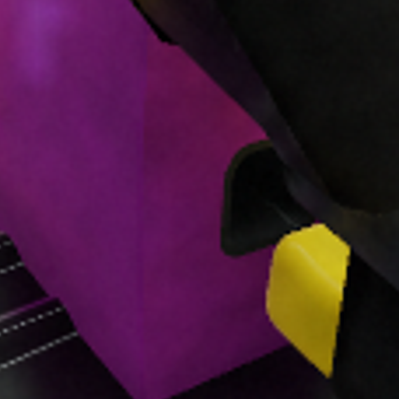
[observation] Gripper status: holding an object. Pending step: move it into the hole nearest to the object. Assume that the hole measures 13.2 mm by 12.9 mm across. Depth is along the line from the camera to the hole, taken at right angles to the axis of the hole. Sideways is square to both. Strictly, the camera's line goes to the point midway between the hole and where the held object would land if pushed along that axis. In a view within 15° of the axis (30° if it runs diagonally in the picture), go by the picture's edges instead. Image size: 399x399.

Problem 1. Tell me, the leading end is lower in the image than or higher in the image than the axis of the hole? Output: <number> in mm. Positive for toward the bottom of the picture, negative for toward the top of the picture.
4.1
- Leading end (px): [296, 258]
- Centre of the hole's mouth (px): [274, 192]
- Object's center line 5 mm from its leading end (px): [323, 281]
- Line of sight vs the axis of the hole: 48°
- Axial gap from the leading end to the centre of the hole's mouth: 9.8 mm
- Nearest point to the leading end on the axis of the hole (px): [323, 233]
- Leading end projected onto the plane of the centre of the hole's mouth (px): [248, 215]
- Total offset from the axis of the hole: 4.2 mm
